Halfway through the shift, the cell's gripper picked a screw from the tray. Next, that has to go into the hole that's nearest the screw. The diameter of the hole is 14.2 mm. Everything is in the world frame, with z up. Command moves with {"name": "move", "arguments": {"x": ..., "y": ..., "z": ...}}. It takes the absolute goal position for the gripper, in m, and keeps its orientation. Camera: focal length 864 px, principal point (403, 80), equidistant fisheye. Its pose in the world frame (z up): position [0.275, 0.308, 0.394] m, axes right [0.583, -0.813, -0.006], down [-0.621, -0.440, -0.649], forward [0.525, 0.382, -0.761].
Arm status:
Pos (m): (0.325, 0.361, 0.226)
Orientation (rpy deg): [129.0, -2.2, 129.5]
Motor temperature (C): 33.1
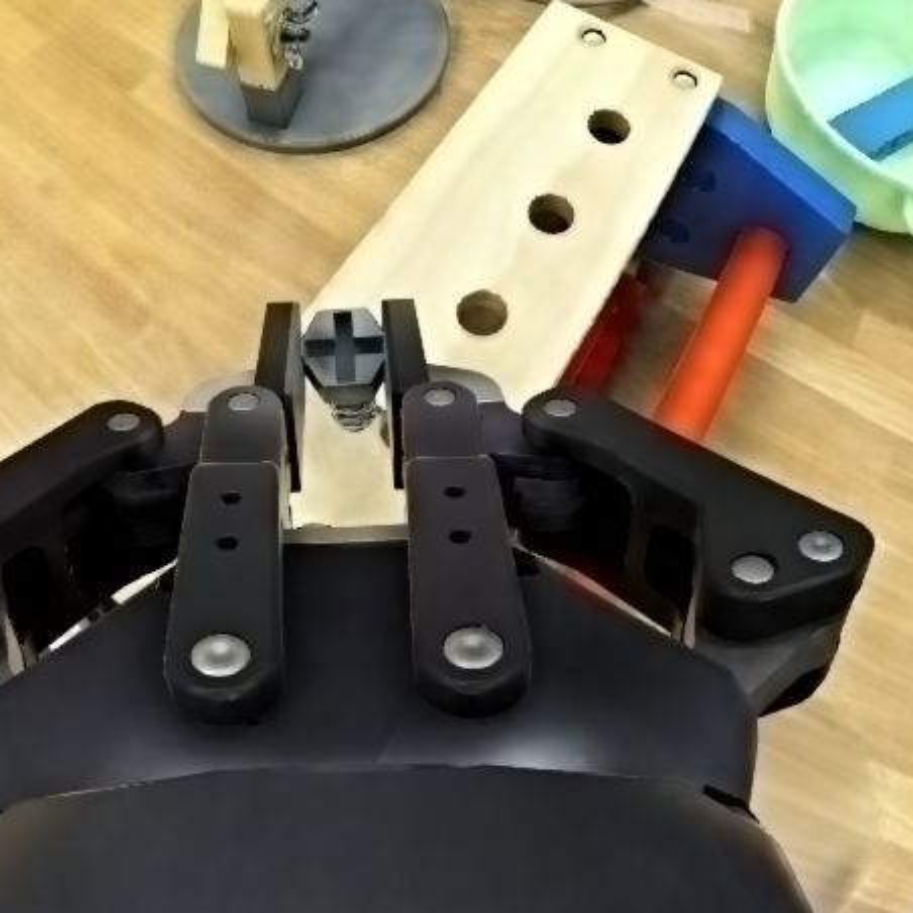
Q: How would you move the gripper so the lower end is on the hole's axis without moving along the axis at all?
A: {"name": "move", "arguments": {"x": 0.333, "y": 0.351, "z": 0.226}}
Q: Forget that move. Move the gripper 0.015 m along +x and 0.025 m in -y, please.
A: {"name": "move", "arguments": {"x": 0.340, "y": 0.336, "z": 0.226}}
